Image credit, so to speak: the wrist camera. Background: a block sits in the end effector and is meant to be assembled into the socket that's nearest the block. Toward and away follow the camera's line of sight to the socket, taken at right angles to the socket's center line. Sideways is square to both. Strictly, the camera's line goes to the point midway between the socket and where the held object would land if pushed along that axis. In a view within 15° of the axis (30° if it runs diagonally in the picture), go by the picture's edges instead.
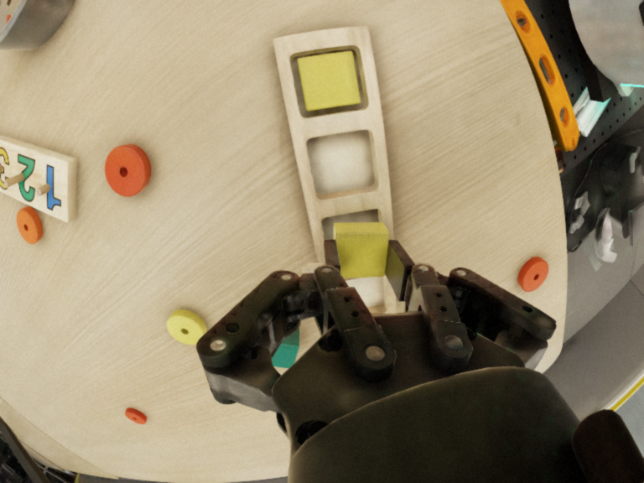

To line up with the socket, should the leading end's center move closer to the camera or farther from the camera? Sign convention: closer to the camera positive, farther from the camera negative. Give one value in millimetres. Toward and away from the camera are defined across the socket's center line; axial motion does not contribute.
1.0
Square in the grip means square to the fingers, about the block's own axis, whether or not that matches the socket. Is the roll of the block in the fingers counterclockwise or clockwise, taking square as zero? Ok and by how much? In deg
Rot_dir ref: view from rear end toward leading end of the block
counterclockwise, 1 deg
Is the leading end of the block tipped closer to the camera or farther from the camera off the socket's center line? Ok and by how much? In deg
farther, 3 deg
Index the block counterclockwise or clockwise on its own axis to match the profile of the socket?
counterclockwise
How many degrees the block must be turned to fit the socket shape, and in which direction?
10° counterclockwise
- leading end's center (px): (357, 244)
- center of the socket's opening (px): (354, 240)
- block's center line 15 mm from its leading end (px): (361, 254)
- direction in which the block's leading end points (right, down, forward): [-0.05, -0.41, 0.91]
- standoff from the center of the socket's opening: 4.9 mm
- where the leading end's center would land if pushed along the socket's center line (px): (356, 241)
